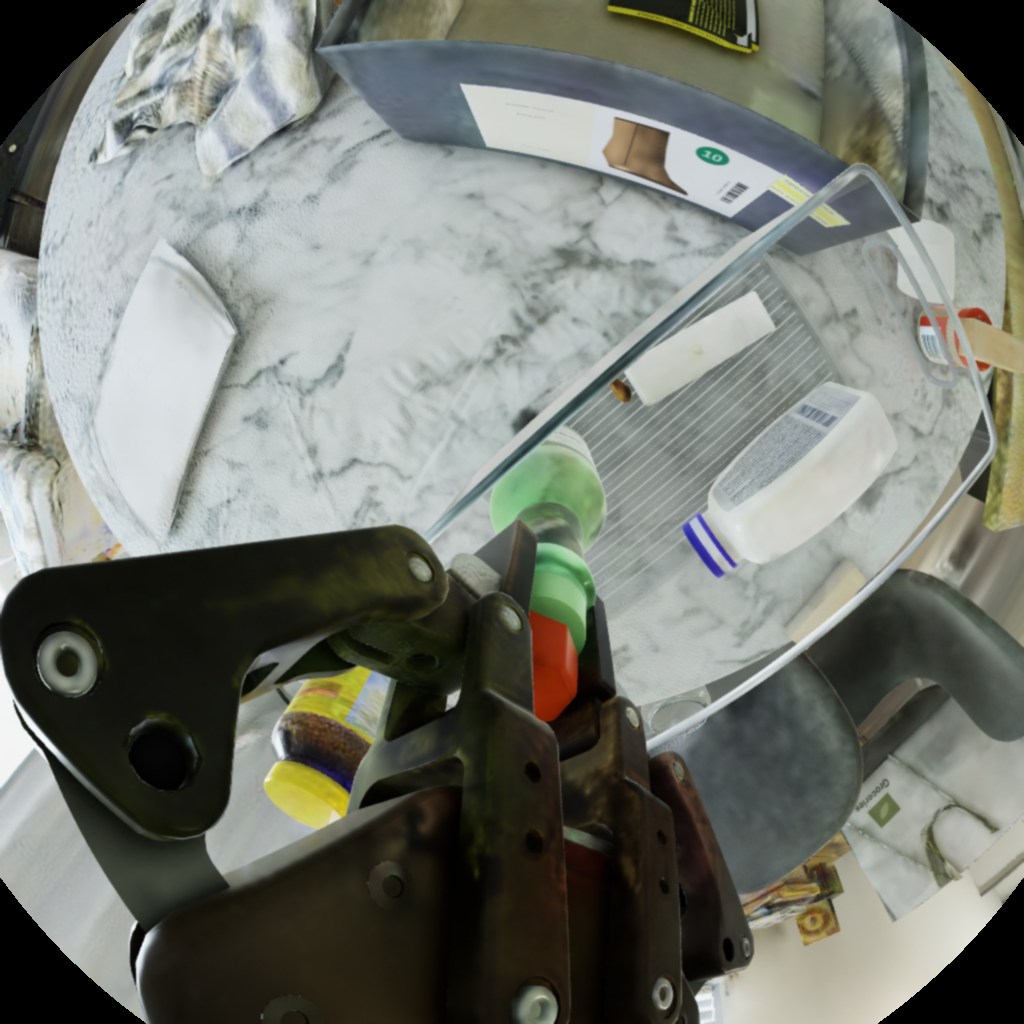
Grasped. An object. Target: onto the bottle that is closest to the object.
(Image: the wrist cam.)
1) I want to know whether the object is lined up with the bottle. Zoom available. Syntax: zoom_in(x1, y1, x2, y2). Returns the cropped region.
zoom_in(440, 540, 620, 720)
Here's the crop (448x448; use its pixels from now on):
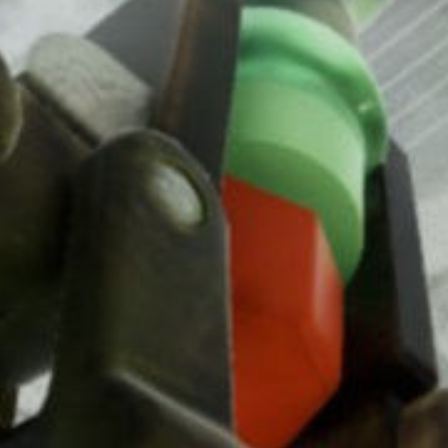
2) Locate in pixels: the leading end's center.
(211, 276)
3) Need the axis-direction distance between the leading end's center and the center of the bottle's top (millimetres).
1.5
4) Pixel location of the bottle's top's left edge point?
(126, 229)
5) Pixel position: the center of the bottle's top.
(245, 241)
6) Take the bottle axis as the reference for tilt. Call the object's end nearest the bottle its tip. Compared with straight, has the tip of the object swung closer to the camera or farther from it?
closer
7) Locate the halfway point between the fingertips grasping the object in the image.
(239, 101)
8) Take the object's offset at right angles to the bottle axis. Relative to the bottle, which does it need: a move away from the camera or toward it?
toward
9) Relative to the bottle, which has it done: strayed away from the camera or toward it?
away
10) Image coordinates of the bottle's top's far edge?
(235, 330)
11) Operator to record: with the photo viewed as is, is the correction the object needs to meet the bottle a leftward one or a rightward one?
Rightward
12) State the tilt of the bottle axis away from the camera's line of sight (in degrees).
36
